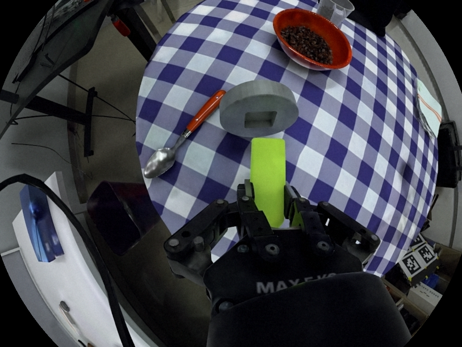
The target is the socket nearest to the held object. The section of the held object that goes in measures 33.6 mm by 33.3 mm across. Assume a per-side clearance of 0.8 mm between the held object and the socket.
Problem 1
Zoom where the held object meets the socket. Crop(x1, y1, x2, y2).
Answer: crop(180, 100, 320, 240)
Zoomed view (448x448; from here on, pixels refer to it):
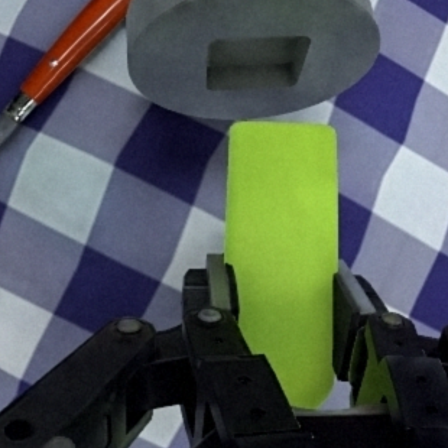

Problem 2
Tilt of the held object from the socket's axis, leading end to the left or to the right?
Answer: right

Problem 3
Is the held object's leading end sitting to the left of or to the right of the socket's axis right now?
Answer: right

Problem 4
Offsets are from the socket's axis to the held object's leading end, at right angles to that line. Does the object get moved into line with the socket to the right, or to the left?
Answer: left

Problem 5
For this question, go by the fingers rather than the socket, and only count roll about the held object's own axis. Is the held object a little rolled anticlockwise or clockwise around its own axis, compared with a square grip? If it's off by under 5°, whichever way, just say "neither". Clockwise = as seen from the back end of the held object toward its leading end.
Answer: anticlockwise

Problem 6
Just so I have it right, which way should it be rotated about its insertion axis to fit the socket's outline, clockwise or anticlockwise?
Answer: Clockwise

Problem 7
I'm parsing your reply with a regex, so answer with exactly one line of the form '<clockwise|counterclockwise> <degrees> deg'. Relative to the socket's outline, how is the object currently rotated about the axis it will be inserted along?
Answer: counterclockwise 5 deg

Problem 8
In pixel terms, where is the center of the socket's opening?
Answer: (256, 64)

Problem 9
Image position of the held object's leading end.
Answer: (280, 139)

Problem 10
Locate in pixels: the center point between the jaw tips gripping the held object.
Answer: (271, 283)

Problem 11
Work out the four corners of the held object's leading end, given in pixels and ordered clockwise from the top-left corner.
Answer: (230, 118), (335, 122), (321, 158), (233, 155)

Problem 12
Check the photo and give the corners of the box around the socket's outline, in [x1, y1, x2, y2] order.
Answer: [205, 36, 313, 91]

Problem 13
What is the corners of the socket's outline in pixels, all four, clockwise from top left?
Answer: (207, 39), (313, 36), (295, 86), (205, 91)

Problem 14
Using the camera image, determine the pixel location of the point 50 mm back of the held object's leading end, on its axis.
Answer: (277, 289)

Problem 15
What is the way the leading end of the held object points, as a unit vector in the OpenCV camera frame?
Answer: [0.07, -0.98, 0.21]

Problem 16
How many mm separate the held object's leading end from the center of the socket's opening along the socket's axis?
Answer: 30 mm

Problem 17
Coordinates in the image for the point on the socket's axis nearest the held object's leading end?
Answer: (267, 140)

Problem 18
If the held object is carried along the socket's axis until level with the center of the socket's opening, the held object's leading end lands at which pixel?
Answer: (268, 64)
